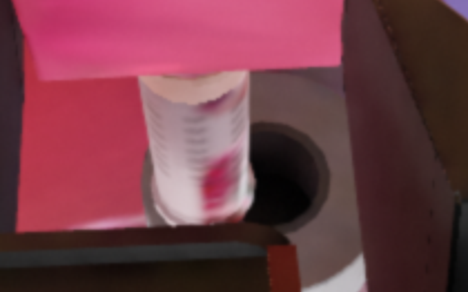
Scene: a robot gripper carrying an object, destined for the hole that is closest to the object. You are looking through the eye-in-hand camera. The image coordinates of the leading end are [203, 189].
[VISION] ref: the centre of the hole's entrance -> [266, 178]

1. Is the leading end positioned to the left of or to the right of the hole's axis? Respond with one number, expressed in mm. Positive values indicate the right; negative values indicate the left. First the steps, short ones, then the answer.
Leading end at [203, 189], hole at [266, 178]
Gap along the axis ≈ 1.2 mm
Pushed straight in, it lands at [203, 191]
Its miss has a component of 63.0 px to the left
Scale that way ≈ 4.39 px/mm
Offset = 63.0 / 4.39 = 14.4 mm
Answer: -14.4

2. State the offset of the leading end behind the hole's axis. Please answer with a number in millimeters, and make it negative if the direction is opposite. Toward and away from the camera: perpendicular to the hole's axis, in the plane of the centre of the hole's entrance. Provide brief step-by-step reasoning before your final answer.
Leading end at [203, 189], hole at [266, 178]
Gap along the axis ≈ 1.2 mm
Pushed straight in, it lands at [203, 191]
Its miss has a component of 12.8 px toward the viewer
Scale that way ≈ 3.96 px/mm
Offset = 12.8 / 3.96 = 3.2 mm
Answer: -3.2

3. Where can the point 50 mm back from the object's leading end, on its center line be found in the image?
[193, 76]

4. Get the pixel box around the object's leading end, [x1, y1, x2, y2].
[152, 143, 255, 236]

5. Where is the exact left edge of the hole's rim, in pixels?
[213, 178]

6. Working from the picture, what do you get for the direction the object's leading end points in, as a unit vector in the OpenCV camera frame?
[-0.04, 0.43, 0.90]

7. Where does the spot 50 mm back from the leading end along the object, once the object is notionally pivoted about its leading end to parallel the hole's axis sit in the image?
[195, 75]
